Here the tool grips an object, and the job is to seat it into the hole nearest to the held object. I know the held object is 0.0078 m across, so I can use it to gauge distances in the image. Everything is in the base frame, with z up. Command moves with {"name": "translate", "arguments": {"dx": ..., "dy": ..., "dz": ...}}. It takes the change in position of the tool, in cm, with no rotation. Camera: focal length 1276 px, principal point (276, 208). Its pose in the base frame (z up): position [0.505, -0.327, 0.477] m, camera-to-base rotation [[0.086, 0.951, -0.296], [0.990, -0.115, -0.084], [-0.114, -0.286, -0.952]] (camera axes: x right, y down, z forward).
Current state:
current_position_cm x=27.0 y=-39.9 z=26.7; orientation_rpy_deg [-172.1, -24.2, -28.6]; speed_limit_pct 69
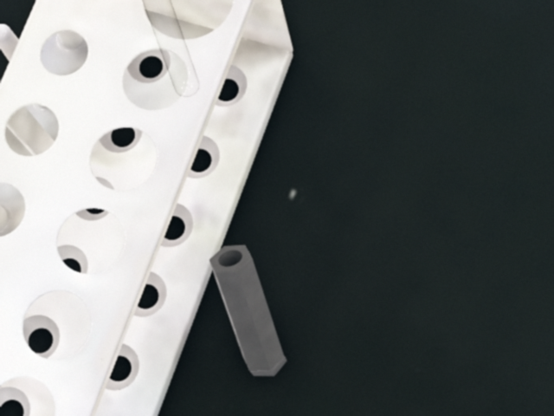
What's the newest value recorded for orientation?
[-172.1, -24.2, -28.6]

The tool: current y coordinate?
-39.9
